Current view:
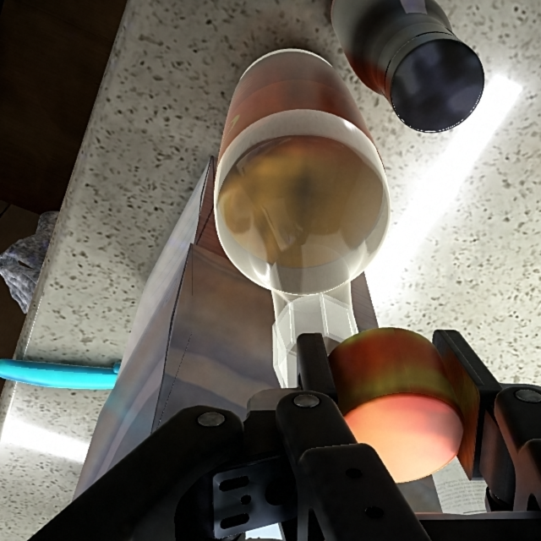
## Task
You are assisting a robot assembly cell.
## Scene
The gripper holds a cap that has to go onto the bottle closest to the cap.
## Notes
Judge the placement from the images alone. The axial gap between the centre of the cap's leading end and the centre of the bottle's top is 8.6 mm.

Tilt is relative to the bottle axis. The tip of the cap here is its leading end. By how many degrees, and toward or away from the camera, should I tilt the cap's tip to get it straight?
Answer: 4 degrees, away from the camera.

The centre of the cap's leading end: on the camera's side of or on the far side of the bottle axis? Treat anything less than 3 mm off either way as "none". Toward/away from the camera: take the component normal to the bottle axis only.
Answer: camera's side
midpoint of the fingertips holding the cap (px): (375,364)
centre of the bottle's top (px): (320,369)
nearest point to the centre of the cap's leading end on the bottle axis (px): (322,391)
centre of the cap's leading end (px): (381,371)
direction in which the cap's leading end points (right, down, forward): [-0.02, -0.57, 0.82]
